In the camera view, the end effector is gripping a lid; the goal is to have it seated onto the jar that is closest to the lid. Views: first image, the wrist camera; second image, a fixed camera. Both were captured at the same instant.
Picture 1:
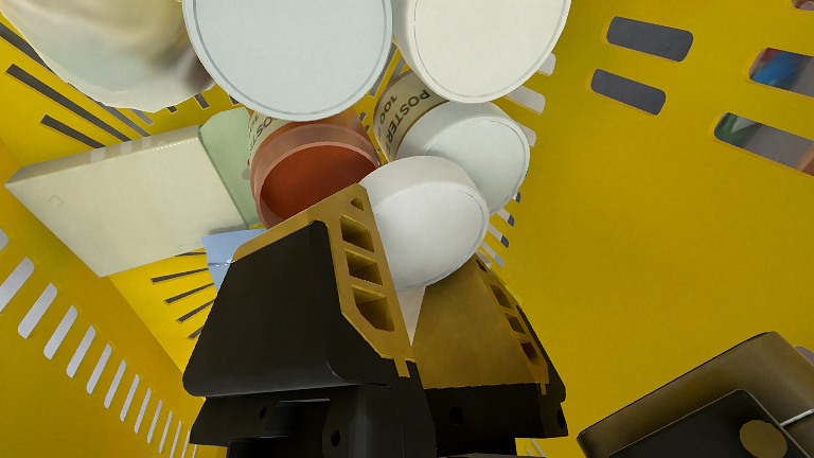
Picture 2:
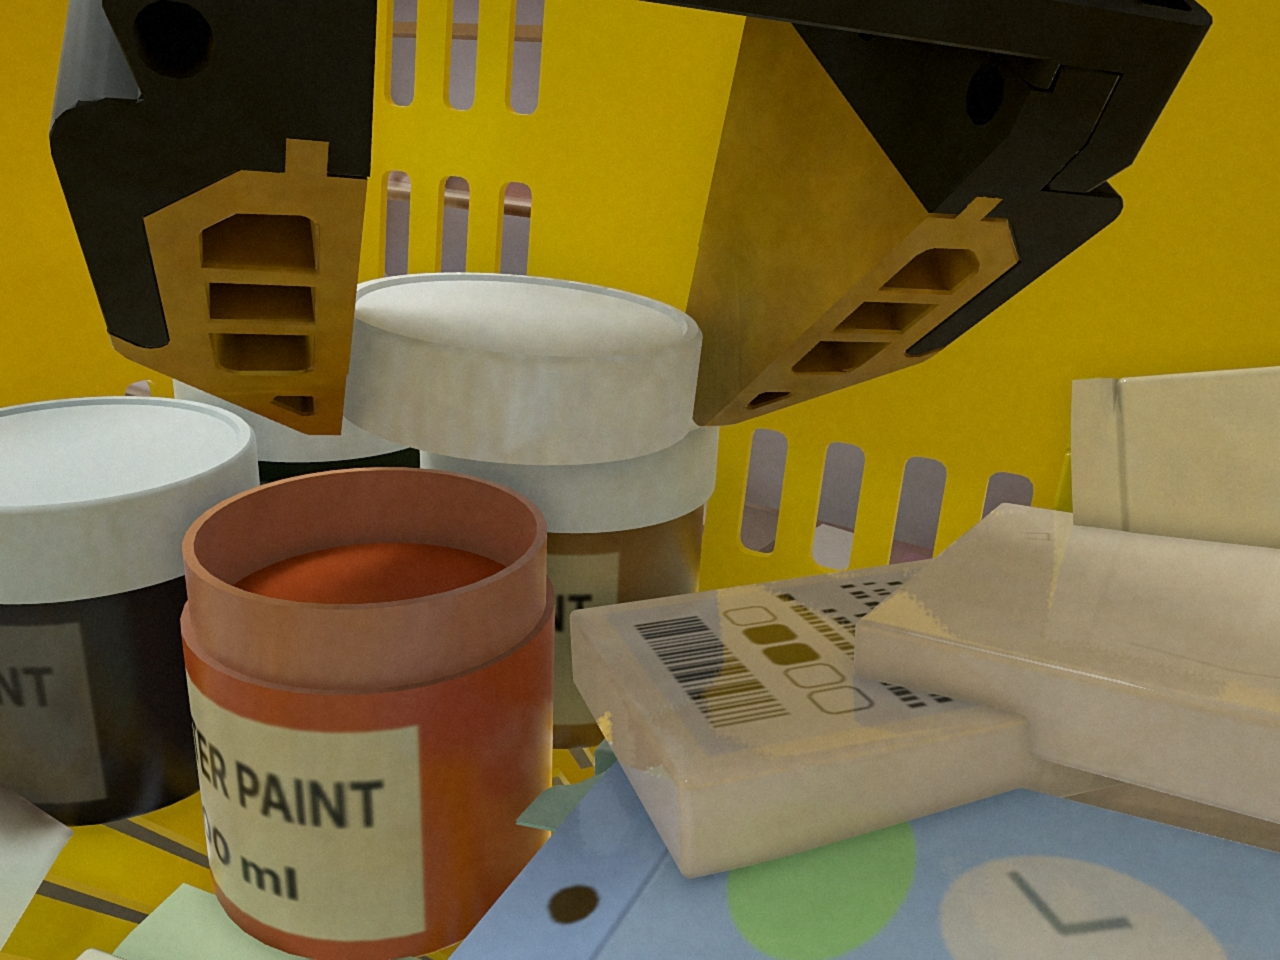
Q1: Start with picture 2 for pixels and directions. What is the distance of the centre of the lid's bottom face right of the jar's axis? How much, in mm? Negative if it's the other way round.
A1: 21.2
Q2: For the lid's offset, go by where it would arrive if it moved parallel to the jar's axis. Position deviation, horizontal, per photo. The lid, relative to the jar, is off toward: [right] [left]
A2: Right
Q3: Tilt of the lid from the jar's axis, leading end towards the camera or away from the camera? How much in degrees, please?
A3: Away, 0.8°
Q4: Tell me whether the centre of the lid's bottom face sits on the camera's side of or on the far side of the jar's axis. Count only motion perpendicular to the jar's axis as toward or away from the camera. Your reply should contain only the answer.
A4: Far side
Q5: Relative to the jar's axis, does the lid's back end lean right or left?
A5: Right
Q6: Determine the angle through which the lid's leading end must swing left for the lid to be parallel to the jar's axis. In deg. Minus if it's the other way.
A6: -3.4
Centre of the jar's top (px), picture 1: (324, 200)
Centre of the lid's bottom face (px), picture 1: (406, 216)
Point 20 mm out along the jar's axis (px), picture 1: (334, 235)
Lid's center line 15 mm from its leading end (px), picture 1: (421, 244)
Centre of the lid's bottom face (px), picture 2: (516, 404)
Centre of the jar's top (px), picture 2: (371, 527)
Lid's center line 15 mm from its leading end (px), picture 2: (522, 308)
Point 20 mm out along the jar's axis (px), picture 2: (364, 388)
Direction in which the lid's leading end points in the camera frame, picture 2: [-0.10, 0.93, 0.36]
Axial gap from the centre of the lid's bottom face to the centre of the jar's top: 11.5 mm
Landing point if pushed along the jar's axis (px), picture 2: (516, 474)
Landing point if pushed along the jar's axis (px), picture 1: (397, 198)
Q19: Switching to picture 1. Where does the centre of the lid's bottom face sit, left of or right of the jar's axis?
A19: Right
